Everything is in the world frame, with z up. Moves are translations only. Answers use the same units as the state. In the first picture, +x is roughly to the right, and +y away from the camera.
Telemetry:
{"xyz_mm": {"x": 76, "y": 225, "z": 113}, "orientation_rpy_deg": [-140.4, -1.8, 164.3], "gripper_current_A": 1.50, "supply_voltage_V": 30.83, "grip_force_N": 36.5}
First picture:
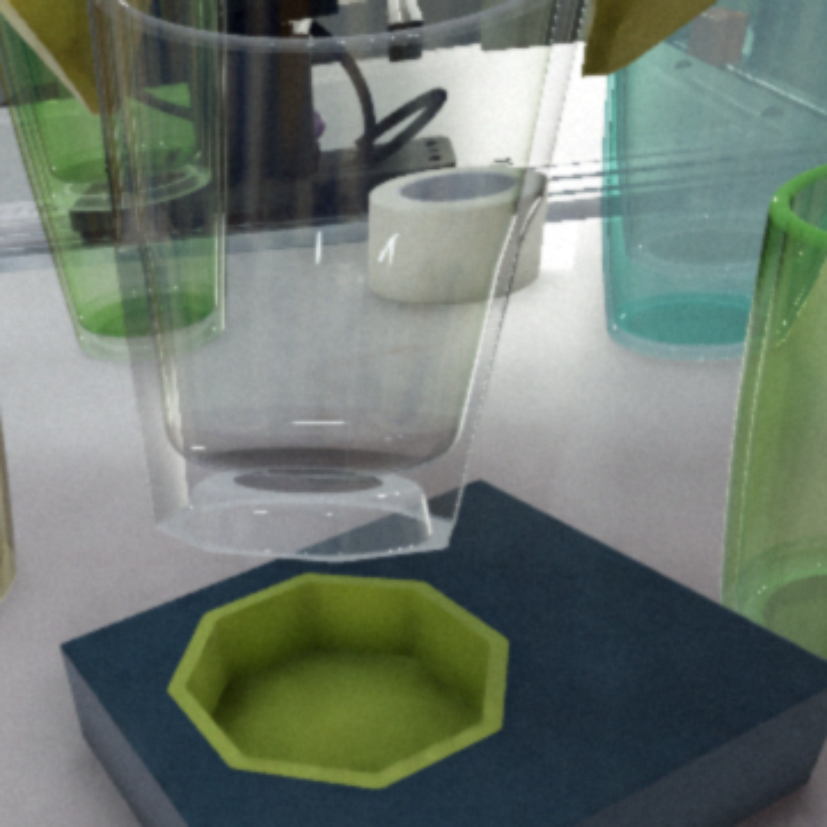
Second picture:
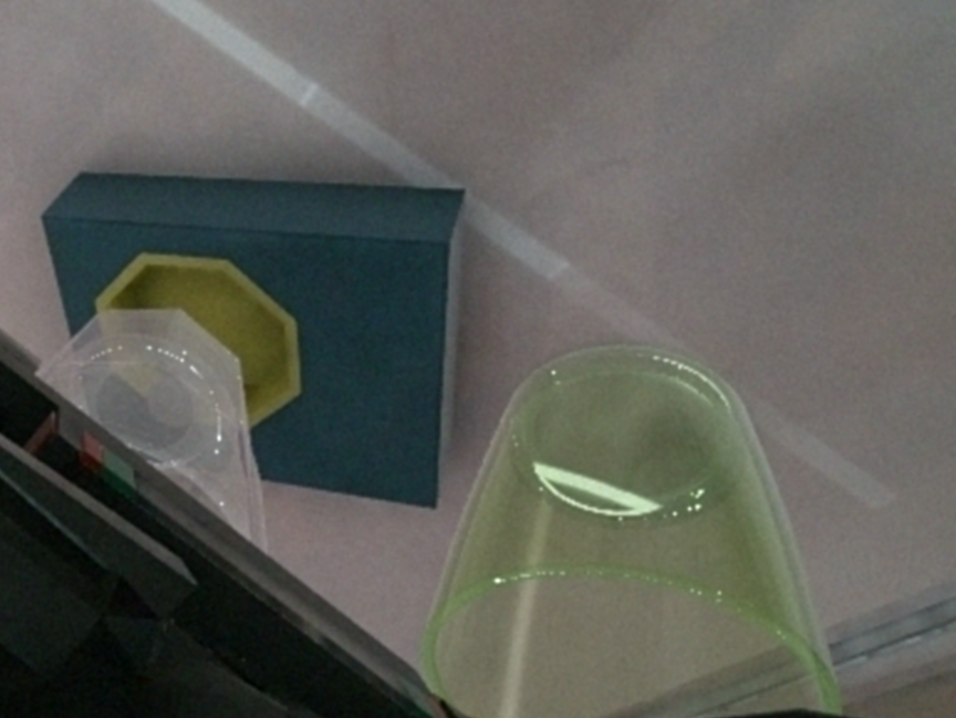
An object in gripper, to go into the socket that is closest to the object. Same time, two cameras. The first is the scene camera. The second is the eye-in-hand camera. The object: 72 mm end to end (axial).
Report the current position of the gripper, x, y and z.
{"x": 76, "y": 225, "z": 113}
